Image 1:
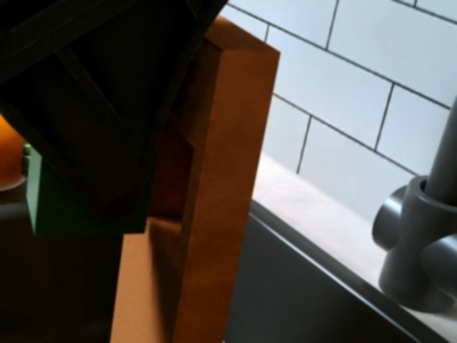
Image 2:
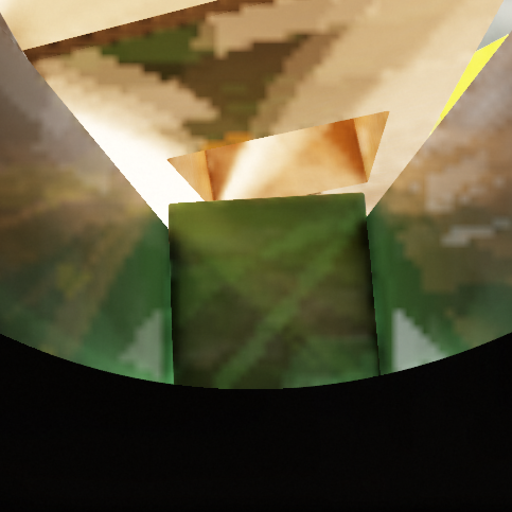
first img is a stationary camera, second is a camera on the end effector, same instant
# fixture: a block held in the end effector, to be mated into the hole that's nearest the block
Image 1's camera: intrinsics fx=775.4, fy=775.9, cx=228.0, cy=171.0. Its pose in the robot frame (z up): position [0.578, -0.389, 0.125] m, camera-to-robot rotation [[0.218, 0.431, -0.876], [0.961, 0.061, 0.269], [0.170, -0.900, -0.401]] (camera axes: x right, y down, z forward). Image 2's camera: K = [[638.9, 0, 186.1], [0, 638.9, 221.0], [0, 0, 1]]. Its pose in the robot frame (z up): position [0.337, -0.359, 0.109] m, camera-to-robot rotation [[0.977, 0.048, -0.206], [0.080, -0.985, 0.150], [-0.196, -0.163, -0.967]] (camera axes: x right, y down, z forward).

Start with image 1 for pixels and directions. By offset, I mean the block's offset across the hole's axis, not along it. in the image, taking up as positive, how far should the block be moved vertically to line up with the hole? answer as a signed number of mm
-6 mm
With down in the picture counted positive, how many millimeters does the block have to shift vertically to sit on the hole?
6 mm
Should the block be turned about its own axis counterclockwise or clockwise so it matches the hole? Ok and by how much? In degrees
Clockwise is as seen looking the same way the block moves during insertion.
counterclockwise, 6 deg
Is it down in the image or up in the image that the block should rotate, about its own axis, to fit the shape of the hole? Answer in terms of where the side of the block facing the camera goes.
up
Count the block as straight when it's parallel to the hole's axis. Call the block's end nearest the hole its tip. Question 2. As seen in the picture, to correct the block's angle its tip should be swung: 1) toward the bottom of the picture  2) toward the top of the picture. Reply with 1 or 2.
2
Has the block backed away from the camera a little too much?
Yes
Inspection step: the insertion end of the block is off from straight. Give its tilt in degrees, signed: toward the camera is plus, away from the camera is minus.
6°
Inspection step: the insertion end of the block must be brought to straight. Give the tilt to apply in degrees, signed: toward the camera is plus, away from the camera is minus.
-6°
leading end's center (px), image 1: (144, 170)
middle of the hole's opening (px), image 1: (168, 185)
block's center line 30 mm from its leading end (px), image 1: (59, 169)
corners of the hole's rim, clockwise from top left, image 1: (160, 114), (194, 148), (176, 257), (145, 217)
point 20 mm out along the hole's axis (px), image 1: (115, 188)
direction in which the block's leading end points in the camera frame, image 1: [0.93, 0.01, 0.37]
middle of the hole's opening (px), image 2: (283, 172)
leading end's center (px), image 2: (263, 220)
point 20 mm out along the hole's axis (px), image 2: (306, 291)
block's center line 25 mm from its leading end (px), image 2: (272, 382)
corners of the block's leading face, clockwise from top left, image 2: (167, 202), (365, 190), (331, 233), (194, 241)
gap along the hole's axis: 8 mm
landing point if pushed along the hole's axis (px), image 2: (254, 172)
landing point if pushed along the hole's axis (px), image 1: (165, 169)
